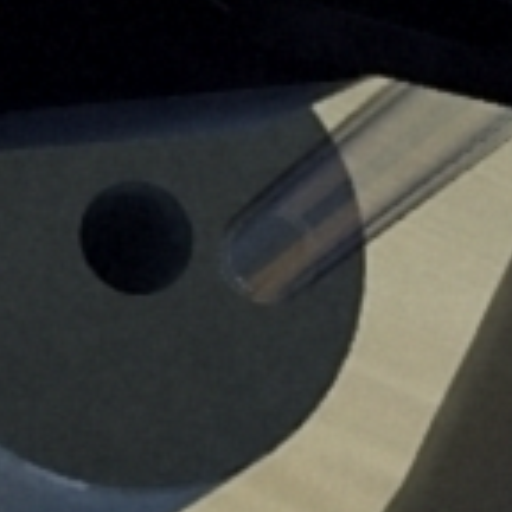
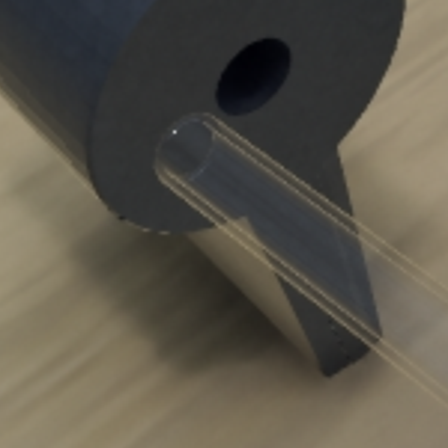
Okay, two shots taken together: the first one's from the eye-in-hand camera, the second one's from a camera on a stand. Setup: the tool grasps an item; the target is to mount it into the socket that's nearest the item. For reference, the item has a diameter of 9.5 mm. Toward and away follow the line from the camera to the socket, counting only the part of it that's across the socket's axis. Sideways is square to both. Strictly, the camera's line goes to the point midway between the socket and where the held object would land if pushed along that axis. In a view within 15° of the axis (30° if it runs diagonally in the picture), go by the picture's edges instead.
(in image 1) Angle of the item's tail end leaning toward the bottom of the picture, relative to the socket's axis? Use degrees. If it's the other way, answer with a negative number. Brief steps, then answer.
Leading end at (267, 253)
30 mm back along its center line: (374, 168)
If it were straight, that would be at (401, 144)
The difference has a component of 27.7 px toward the bottom of the picture
At about 11.24 px/mm, that's 27.7 / 11.24 = 2.5 mm
Its tail end leans asin(2.5 / 30) = 5° that way, so its leading end points toward the top of the picture
Final answer: 5

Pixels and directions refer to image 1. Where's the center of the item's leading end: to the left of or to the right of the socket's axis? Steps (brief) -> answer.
Leading end at (267, 253), socket at (137, 237)
Gap along the axis ≈ 2.4 mm
Pushed straight in, it lands at (258, 261)
Its miss has a component of 123.3 px to the right
Scale that way ≈ 10.42 px/mm
Offset = 123.3 / 10.42 = 11.8 mm
Final answer: right

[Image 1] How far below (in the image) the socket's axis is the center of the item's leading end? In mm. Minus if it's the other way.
0.1

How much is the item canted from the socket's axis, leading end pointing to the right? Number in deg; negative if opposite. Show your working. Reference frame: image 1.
Leading end at (267, 253)
30 mm back along its center line: (374, 168)
If it were straight, that would be at (401, 144)
The difference has a component of 24.7 px to the left
At about 11.17 px/mm, that's 24.7 / 11.17 = 2.2 mm
Its tail end leans asin(2.2 / 30) = 4° that way, so its leading end points to the right
Final answer: 4

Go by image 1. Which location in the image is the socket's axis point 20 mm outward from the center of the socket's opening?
(216, 165)

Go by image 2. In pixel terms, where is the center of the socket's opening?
(253, 77)

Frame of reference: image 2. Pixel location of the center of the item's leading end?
(185, 147)

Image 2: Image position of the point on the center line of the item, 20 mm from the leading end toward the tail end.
(299, 234)

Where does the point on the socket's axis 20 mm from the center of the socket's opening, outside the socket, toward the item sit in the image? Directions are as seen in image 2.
(363, 174)

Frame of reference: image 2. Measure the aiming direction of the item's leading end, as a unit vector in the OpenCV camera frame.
[-0.55, -0.43, 0.72]

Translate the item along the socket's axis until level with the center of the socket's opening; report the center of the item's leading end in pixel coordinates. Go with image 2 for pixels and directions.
(174, 136)
